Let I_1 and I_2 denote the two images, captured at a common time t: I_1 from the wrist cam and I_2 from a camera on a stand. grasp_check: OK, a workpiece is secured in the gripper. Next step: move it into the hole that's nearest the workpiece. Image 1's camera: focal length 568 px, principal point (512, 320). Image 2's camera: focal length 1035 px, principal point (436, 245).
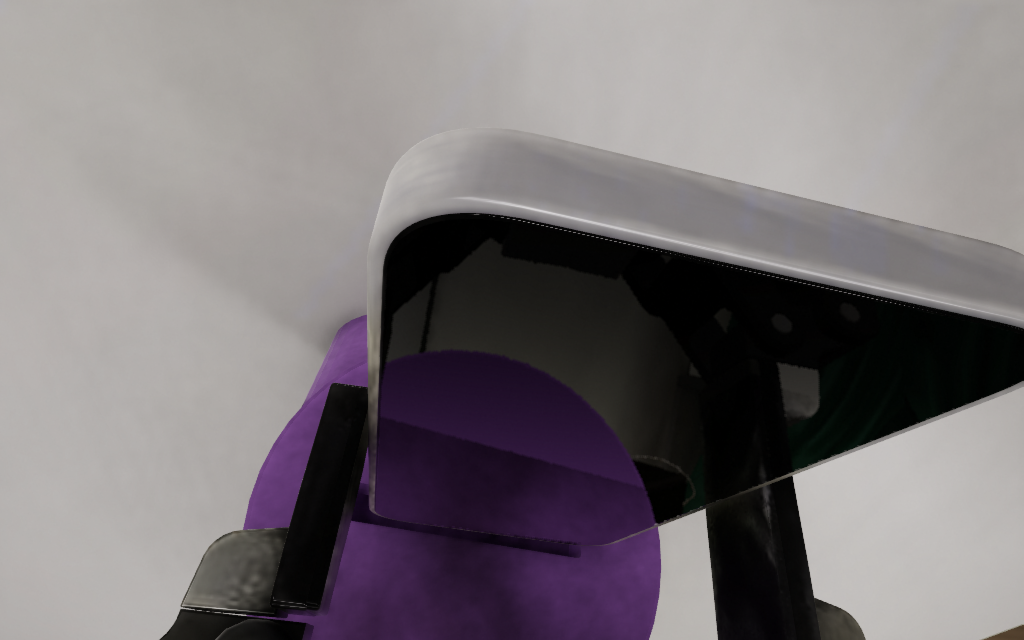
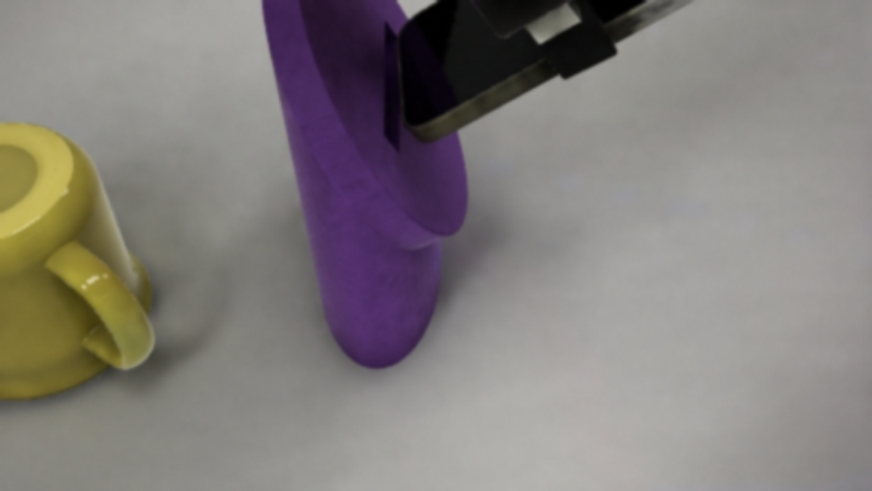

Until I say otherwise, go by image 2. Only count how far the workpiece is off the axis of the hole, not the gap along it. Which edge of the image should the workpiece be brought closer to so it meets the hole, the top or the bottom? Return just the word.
top
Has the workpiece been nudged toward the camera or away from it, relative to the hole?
Toward it
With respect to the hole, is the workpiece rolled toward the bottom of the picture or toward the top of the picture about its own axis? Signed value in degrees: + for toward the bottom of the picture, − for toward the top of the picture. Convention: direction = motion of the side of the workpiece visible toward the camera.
+1.2
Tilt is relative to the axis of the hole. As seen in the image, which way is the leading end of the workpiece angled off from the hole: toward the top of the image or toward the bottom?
bottom
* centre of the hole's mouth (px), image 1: (469, 520)
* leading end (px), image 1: (489, 518)
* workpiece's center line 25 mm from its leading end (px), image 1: (506, 502)
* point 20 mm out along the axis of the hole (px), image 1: (483, 504)
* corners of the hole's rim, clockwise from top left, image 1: (355, 481), (581, 521), (580, 558), (345, 519)
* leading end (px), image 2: (404, 87)
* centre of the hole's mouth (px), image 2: (391, 83)
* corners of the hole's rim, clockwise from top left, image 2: (385, 19), (399, 39), (399, 154), (383, 135)
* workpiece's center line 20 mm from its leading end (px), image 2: (445, 62)
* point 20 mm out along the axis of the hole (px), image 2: (434, 63)
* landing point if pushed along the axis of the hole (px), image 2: (392, 92)
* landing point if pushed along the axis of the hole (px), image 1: (485, 522)
